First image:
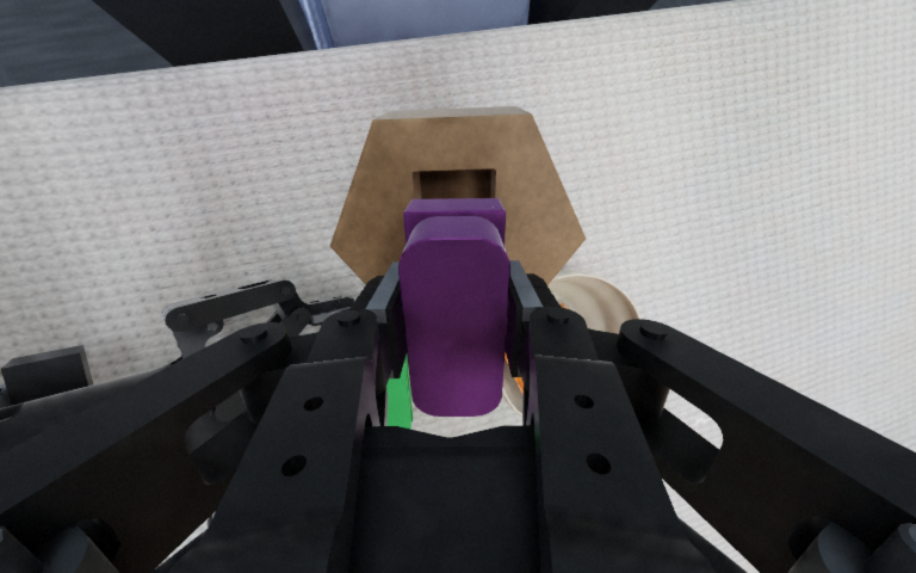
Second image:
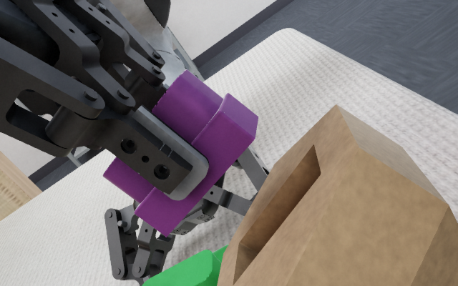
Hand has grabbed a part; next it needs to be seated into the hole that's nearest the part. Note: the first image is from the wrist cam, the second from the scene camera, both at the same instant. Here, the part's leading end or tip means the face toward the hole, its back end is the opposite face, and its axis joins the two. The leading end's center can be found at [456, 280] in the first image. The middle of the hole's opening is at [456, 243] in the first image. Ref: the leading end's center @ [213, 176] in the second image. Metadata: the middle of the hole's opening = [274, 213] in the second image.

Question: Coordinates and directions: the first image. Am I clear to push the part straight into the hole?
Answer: No. Tilt the part's back end 7 degrees away from the viewer, pivoting on its leading end. Then slide it straight in.
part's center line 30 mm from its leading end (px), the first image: [455, 323]
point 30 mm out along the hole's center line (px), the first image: [456, 276]
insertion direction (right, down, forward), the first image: [0.00, -0.55, 0.83]
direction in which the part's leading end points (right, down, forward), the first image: [0.00, -0.45, 0.89]
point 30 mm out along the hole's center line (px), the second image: [219, 180]
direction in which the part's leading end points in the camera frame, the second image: [0.78, 0.61, 0.14]
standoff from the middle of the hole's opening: 0.0335 m
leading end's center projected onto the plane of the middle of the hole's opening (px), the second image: [274, 213]
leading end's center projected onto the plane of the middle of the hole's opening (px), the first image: [457, 242]
